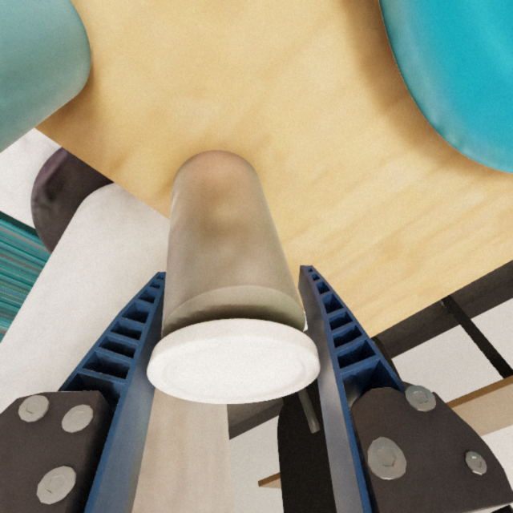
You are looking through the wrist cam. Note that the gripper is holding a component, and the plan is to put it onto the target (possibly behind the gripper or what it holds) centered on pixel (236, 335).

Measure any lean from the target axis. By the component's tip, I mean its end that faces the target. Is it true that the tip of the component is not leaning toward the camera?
No

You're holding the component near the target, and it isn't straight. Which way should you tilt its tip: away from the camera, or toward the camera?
away

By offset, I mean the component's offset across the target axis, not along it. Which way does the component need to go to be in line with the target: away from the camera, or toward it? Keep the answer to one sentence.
It needs to go toward the camera.

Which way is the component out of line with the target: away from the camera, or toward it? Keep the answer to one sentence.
It is out of line away from the camera.

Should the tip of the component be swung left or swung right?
It should be swung left.

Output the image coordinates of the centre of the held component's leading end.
(235, 359)

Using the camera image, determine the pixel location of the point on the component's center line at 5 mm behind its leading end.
(235, 378)

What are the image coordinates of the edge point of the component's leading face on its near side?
(228, 316)

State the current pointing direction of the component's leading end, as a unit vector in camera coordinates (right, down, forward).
[-0.04, -0.74, 0.67]

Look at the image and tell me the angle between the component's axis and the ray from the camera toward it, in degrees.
67

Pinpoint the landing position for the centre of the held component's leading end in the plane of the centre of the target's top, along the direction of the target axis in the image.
(233, 340)
